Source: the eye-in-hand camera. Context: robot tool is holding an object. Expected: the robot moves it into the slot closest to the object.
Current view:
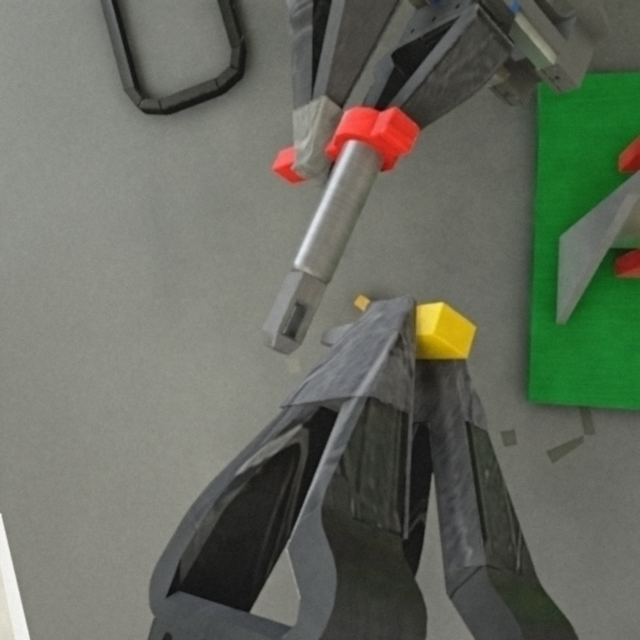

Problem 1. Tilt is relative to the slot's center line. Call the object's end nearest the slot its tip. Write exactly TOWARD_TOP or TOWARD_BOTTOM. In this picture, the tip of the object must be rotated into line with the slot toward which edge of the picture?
TOWARD_TOP

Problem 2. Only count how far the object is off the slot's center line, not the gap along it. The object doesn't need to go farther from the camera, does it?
No, it doesn't.

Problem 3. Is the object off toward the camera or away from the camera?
away from the camera

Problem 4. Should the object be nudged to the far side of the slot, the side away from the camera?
No

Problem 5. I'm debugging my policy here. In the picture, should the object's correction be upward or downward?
Upward

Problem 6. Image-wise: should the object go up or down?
Up

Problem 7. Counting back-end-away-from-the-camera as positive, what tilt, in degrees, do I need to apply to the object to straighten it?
-3 degrees

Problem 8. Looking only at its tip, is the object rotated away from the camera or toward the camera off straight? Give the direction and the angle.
Toward the camera, 3°
